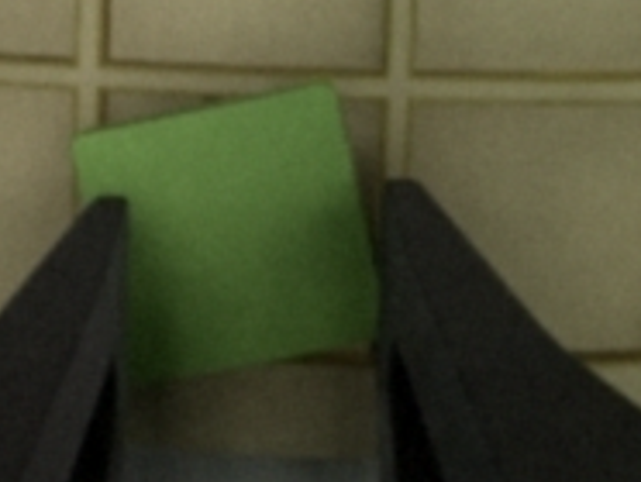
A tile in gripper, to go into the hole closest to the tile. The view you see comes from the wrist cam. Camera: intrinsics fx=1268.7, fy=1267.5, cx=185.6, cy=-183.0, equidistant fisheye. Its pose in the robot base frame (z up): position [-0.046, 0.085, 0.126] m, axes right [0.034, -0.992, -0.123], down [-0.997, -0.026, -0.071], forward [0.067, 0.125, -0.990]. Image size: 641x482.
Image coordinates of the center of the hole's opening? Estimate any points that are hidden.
[236, 230]
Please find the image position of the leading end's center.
[232, 230]
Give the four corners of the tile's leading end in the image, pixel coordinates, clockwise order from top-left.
[75, 129], [333, 74], [389, 324], [134, 373]
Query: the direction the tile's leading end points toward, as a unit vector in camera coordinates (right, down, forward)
[0.11, 0.09, 0.99]
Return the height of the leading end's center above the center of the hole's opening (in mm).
1
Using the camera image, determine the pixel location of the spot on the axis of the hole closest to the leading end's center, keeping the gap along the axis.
[235, 233]
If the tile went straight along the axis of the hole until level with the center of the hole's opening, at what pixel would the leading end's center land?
[233, 227]
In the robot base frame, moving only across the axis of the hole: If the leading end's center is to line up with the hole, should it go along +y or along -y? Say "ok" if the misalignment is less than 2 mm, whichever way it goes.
ok
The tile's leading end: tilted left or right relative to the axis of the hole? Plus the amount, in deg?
0°
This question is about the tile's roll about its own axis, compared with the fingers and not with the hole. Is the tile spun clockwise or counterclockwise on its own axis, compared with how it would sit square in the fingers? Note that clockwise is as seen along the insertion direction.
Counterclockwise
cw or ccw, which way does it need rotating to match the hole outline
cw
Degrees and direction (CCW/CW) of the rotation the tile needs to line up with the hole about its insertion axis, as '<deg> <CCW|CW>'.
15 CW
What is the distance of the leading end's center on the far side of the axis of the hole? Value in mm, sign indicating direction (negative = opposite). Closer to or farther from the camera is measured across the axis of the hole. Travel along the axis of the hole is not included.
0
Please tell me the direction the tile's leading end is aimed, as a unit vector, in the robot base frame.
[-0.02, 0.01, -1.00]
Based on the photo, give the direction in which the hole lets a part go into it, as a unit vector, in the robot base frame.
[0.00, 0.00, -1.00]
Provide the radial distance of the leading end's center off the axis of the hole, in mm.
0
